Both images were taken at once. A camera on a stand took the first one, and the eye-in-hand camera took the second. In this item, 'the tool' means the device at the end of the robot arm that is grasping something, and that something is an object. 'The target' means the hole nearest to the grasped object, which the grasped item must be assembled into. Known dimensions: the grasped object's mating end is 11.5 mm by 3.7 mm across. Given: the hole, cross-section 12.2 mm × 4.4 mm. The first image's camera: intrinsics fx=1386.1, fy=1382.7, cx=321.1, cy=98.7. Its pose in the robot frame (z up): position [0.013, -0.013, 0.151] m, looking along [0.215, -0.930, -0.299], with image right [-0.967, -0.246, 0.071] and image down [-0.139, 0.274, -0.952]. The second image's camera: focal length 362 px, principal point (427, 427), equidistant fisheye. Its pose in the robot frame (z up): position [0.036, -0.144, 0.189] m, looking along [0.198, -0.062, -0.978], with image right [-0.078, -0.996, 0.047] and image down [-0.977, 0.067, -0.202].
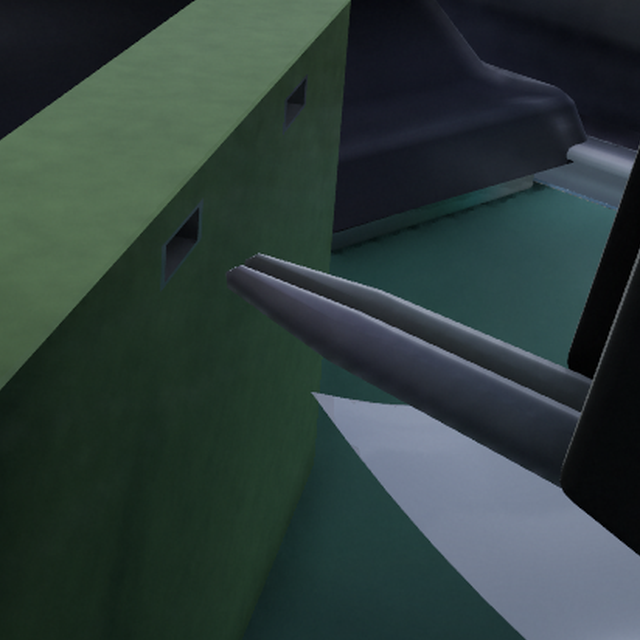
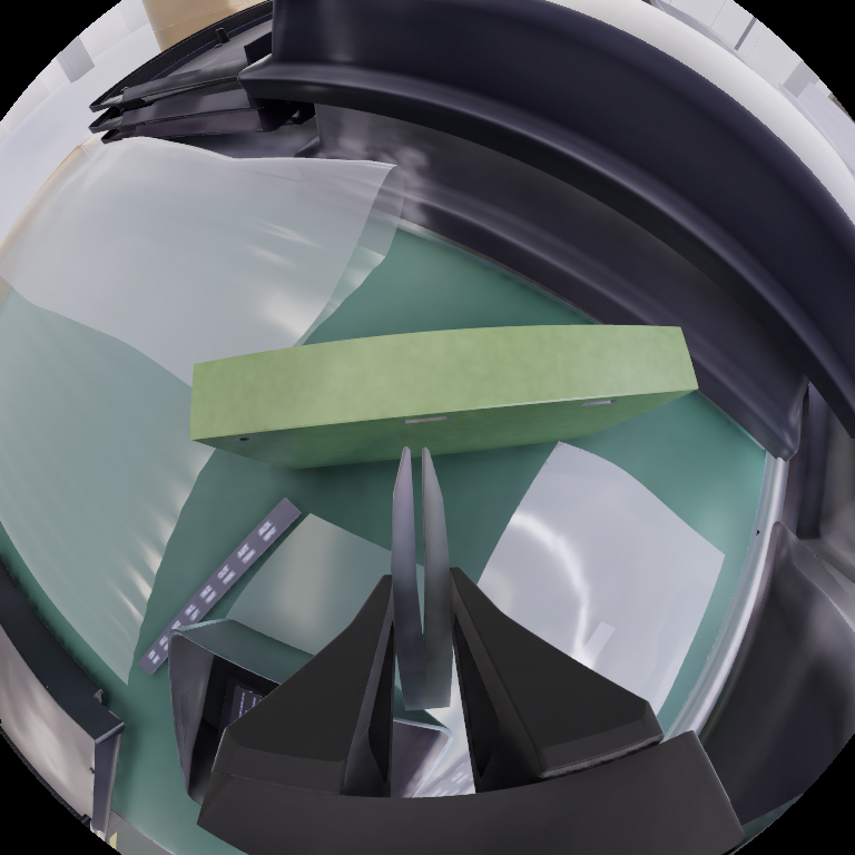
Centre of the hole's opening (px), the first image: (182, 243)
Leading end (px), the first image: (233, 265)
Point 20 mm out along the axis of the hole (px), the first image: (356, 269)
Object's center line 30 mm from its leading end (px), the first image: (485, 386)
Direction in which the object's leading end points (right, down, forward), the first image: [-0.90, -0.41, 0.15]
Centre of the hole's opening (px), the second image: (426, 419)
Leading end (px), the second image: (415, 445)
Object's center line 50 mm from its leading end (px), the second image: (421, 600)
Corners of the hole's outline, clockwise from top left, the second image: (405, 420), (448, 415), (446, 419), (405, 423)
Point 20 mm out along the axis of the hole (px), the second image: (434, 489)
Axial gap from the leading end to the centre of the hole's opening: 7.1 mm
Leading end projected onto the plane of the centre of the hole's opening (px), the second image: (413, 421)
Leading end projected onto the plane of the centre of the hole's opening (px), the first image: (171, 256)

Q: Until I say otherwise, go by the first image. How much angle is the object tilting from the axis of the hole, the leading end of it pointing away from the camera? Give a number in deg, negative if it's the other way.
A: -3

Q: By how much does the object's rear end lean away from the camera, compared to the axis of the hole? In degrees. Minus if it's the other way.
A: 3

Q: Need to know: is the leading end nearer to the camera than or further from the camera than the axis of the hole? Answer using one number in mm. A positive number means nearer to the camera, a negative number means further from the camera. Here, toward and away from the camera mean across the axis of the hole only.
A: 3.5

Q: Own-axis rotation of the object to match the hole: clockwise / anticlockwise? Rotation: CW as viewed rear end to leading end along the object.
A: Anticlockwise

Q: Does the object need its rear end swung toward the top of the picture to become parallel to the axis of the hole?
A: Yes

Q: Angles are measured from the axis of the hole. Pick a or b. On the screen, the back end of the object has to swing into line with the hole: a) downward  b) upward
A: b

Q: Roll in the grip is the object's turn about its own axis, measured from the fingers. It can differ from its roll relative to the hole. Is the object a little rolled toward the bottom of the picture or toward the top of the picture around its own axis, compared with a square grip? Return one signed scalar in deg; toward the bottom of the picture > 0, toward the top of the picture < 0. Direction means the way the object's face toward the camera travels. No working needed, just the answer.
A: -7

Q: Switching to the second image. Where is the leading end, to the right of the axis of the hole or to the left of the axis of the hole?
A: Left

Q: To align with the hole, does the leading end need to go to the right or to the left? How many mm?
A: Right, 3.9 mm

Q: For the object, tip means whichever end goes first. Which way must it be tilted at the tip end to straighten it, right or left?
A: left

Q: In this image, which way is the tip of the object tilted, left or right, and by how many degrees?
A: Right, 5 degrees
